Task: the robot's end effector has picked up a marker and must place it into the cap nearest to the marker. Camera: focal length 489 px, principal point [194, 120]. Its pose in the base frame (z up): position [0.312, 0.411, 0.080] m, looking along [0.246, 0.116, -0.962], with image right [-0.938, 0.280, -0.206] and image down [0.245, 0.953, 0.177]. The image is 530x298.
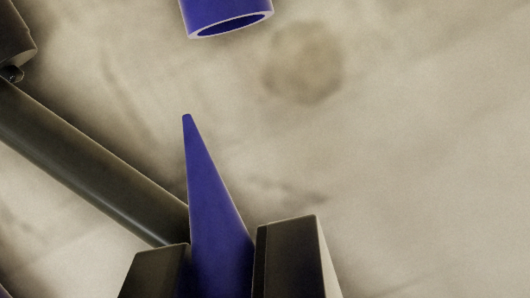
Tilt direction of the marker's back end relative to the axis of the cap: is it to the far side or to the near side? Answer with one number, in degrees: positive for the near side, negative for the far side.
+6
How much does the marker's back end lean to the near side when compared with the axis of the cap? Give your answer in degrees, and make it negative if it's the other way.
+6
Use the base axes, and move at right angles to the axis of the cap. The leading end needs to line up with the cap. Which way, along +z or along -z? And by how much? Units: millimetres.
-z, 9.5 mm
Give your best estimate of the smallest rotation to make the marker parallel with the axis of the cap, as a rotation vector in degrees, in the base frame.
[-6, 0, -2]
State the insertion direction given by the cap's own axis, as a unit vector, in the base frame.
[0.00, -1.00, -0.10]
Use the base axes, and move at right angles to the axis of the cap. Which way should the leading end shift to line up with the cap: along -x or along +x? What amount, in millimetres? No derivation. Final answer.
-x, 6.5 mm
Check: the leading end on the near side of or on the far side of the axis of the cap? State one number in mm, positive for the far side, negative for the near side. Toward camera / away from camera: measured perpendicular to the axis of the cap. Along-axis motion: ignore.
-8.1
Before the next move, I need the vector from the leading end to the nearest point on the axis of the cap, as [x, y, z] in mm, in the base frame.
[-6.5, 0.9, -9.5]
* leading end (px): [186, 114]
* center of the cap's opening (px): [230, 25]
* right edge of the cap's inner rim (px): [265, 15]
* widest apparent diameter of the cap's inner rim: 71 px
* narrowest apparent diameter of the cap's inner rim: 10 px
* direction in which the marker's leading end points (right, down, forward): [-0.26, -0.96, 0.08]
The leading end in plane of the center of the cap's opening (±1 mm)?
no
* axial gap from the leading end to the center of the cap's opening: 9.8 mm
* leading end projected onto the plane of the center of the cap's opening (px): [164, 33]
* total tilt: 6 degrees
